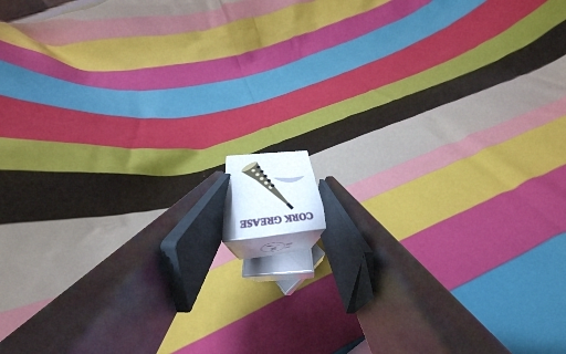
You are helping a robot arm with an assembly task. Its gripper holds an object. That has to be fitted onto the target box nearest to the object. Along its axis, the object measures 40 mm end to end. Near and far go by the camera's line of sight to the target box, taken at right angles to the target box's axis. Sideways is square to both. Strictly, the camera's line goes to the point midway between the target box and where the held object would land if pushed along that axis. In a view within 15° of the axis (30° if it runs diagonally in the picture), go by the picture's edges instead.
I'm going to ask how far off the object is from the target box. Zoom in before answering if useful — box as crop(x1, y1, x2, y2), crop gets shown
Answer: crop(190, 130, 350, 290)
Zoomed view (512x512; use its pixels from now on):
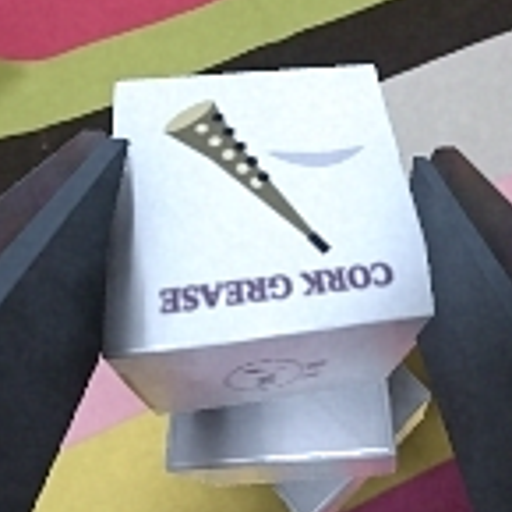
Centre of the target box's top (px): (275, 328)
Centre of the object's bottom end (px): (259, 289)
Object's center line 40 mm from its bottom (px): (261, 178)
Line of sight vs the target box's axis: 19°
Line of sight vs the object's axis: 20°
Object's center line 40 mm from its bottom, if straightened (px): (203, 178)
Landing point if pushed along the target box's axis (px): (263, 297)
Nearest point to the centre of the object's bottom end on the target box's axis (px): (271, 321)
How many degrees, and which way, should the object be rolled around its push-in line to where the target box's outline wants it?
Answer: 6° clockwise.
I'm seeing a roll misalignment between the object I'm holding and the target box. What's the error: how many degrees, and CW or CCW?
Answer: 6° CCW
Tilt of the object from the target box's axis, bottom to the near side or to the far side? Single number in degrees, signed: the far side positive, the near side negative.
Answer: 6
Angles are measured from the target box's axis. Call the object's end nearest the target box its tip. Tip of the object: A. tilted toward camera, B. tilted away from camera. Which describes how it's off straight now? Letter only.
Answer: B
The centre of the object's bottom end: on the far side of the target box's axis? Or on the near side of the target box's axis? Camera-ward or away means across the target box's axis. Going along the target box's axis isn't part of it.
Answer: Far side
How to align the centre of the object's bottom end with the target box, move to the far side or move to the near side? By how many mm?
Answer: Near side, 6.7 mm
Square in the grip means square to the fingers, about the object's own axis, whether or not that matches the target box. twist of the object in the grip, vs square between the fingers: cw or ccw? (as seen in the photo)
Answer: ccw
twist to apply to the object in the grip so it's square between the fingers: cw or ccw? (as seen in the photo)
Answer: cw
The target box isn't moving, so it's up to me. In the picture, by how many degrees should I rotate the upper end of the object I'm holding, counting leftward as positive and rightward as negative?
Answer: 10°
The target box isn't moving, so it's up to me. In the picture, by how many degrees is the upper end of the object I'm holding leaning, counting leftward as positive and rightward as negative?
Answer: -10°
